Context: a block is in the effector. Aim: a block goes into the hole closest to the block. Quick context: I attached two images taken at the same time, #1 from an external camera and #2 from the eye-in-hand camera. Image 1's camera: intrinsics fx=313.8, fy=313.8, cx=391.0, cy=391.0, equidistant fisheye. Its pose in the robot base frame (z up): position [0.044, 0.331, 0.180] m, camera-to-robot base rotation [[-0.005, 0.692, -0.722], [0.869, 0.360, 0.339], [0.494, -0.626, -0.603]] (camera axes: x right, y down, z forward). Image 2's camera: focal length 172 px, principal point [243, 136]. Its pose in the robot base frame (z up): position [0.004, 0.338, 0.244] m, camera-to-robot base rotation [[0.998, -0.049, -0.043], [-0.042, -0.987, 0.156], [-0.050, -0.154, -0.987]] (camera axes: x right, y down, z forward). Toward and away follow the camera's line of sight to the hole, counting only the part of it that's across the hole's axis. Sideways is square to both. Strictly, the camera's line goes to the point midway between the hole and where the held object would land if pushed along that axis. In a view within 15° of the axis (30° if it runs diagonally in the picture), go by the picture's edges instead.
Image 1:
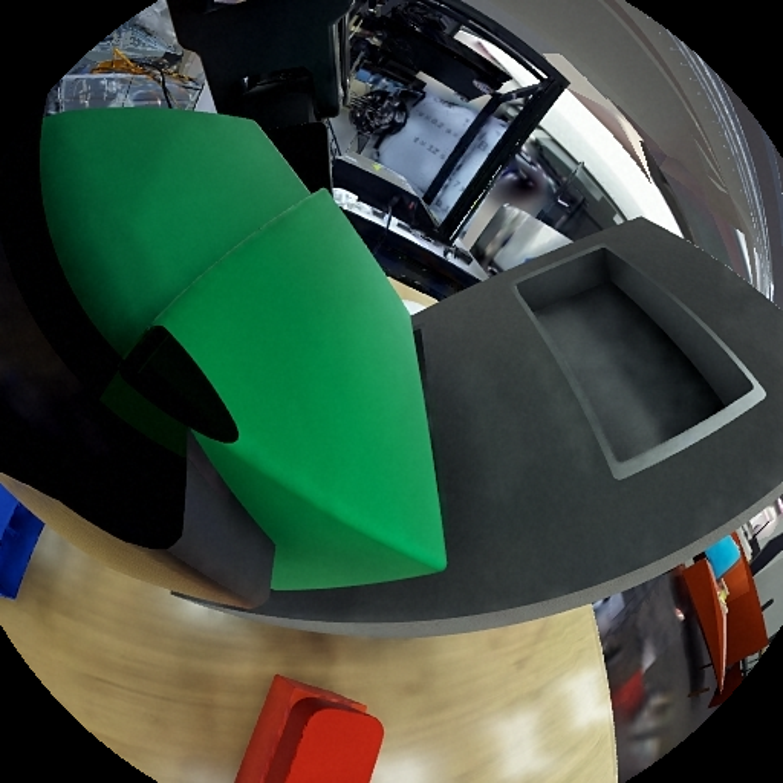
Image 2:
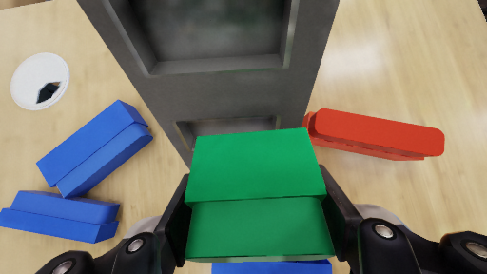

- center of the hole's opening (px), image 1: [371, 422]
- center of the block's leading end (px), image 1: [352, 424]
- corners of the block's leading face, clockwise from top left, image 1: [315, 361], [409, 310], [448, 570], [273, 590]
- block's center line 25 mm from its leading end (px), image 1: [263, 333]
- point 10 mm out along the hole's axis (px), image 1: [349, 400]
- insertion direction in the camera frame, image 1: [0.52, 0.62, 0.59]
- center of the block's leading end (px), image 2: [252, 147]
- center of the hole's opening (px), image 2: [228, 135]
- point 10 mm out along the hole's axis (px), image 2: [228, 146]
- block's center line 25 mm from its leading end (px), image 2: [254, 184]
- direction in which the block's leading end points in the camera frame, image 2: [-0.01, -0.78, 0.63]
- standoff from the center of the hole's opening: 17.1 mm
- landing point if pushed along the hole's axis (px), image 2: [251, 127]
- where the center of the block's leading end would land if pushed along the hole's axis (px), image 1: [396, 465]
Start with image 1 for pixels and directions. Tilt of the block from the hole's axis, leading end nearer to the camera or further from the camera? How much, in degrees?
1° further
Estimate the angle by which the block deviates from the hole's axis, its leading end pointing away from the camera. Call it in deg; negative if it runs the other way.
1
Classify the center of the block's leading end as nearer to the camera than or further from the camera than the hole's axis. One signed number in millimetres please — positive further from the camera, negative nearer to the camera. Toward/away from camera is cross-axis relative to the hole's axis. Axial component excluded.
-18.2
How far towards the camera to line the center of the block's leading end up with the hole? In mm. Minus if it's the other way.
-18.2
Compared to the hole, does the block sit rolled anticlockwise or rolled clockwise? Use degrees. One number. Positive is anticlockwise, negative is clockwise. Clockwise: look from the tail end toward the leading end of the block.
3
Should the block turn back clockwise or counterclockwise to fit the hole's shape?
clockwise
